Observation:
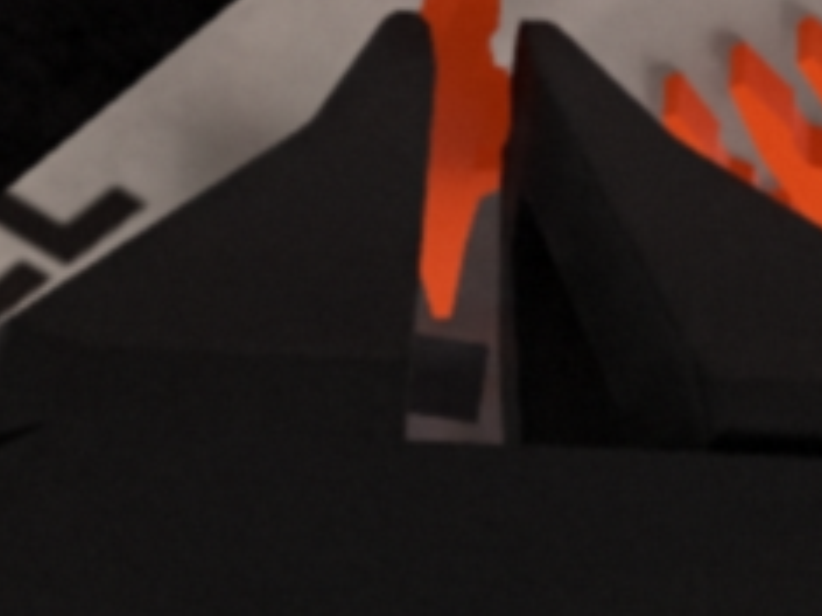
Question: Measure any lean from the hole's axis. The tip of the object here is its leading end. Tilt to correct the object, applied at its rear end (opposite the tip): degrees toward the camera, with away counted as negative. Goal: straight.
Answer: -4°

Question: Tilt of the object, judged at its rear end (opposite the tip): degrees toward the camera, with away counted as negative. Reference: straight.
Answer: 4°

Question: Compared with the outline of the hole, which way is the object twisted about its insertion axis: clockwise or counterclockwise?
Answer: It's twisted counterclockwise.

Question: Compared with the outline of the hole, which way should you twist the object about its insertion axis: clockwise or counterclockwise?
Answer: Twist it clockwise.

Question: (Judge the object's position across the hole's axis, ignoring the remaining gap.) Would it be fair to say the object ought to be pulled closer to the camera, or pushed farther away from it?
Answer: pushed

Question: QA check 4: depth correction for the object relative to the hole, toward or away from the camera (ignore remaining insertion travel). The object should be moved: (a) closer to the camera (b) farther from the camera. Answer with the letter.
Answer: b

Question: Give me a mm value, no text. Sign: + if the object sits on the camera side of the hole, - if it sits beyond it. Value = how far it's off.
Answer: 2

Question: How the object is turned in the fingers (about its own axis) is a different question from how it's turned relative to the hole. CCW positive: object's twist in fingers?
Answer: +10°

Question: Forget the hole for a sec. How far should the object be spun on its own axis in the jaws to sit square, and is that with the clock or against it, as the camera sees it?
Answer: 10 degrees with the clock

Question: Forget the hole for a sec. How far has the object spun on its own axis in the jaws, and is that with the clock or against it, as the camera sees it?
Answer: 10 degrees against the clock
